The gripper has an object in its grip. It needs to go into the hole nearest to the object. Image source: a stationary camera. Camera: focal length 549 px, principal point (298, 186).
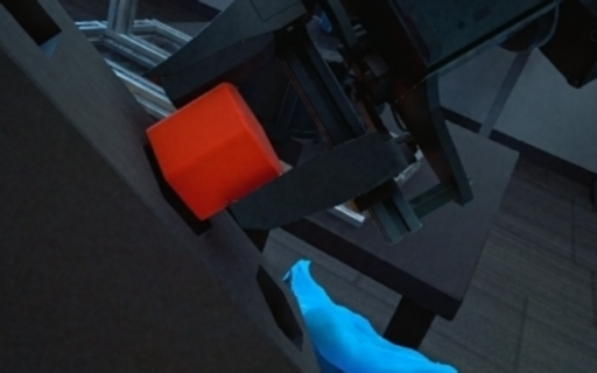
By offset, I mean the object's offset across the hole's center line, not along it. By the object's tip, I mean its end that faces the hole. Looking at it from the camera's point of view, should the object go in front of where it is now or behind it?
front
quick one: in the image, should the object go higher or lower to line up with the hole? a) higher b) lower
b
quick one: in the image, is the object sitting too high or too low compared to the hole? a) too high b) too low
a
